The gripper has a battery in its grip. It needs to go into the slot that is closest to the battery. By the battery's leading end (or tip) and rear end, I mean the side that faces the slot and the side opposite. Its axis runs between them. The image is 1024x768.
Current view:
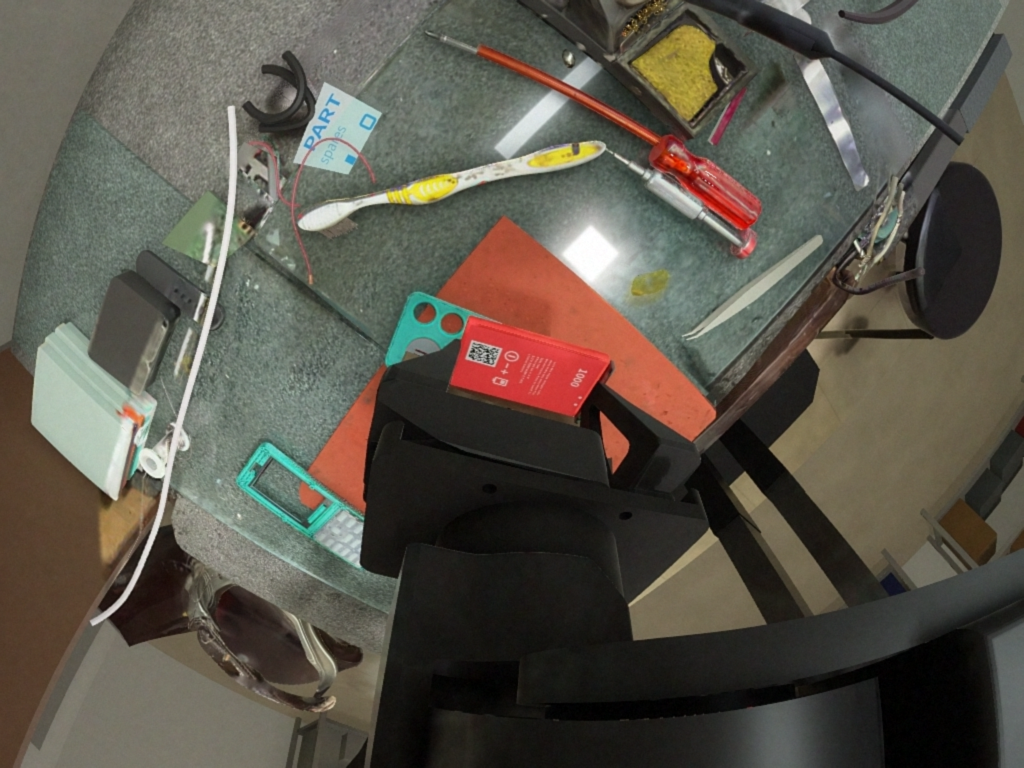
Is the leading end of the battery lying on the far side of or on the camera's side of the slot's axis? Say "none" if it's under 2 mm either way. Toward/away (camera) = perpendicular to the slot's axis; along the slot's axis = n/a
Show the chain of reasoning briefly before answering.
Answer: Leading end at (514, 400), slot at (494, 408)
Gap along the axis ≈ 4.4 mm
Pushed straight in, it lands at (511, 406)
Its miss has a component of 10.2 px away from the camera
Scale that way ≈ 1.24 px/mm
Offset = 10.2 / 1.24 = 8.2 mm
=> far side
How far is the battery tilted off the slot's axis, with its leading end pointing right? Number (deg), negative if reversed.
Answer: +4
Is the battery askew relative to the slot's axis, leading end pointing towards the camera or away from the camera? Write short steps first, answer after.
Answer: Leading end at (514, 400)
30 mm back along its center line: (534, 358)
If it were straight, that would be at (541, 355)
The difference has a component of 5.2 px towards the camera
At about 1.1 px/mm, that's 5.2 / 1.1 = 4.7 mm
Its rear end leans asin(4.7 / 30) = 9° that way, so its leading end points away from the camera
=> away
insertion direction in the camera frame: [-0.42, 0.70, 0.58]
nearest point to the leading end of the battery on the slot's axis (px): (498, 402)
